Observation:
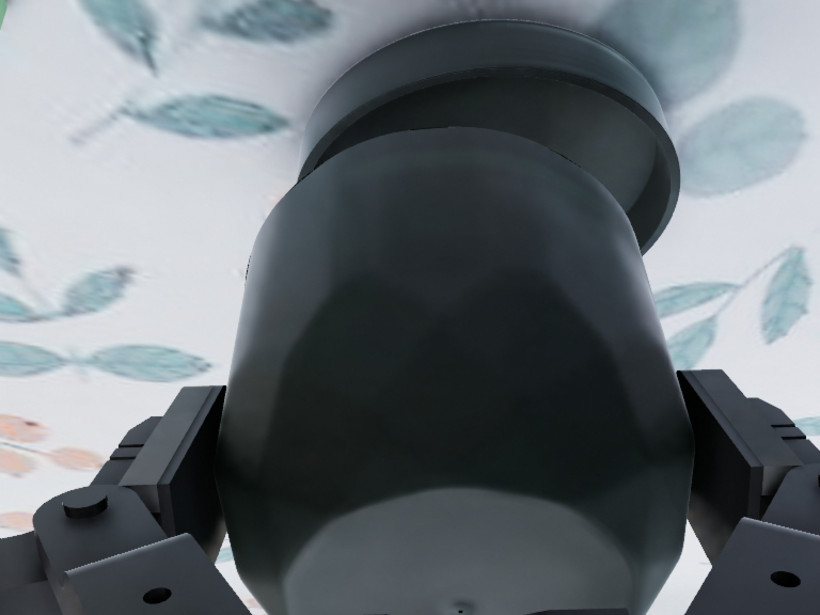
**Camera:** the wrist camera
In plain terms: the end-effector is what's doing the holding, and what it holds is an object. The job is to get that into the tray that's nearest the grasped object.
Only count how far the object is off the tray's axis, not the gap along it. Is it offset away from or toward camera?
Toward
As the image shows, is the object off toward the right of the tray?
No
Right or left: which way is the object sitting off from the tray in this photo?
left
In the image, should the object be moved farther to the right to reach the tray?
Yes
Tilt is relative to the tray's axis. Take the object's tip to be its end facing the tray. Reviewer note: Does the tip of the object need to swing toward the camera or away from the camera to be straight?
The tip needs to swing 21° toward the camera.
